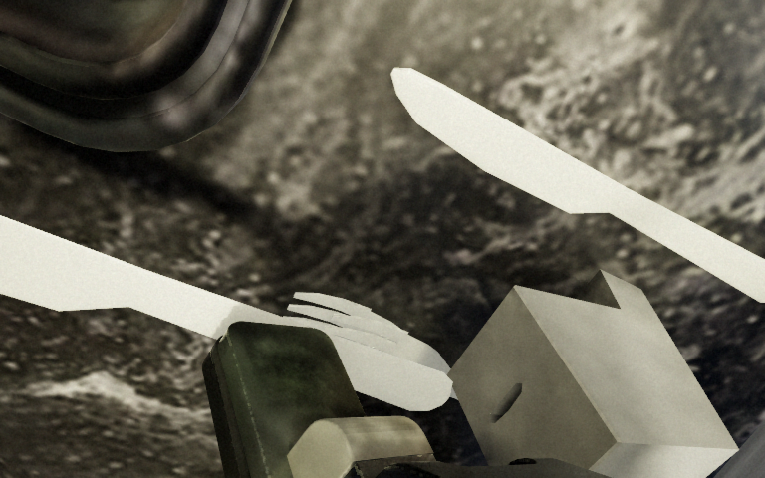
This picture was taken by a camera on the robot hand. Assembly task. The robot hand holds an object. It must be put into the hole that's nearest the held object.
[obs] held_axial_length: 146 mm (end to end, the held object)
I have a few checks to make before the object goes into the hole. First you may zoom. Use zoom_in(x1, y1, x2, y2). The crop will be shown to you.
zoom_in(330, 168, 640, 478)
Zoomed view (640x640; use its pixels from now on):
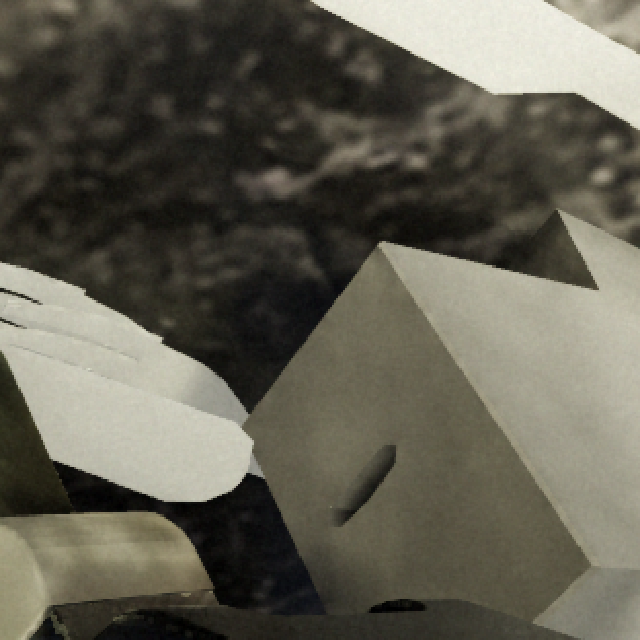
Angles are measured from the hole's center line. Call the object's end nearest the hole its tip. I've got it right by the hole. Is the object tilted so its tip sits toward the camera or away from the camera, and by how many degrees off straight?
Tip toward the camera, 3°
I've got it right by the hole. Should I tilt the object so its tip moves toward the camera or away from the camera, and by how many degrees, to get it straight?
Tip away from the camera, 3°
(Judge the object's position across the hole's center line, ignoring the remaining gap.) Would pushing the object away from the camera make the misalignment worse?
No
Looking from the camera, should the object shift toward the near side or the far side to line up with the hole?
Far side
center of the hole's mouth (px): (362, 488)
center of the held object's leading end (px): (239, 476)
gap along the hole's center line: 21 mm
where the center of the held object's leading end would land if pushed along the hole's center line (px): (385, 490)
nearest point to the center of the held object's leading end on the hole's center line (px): (218, 474)
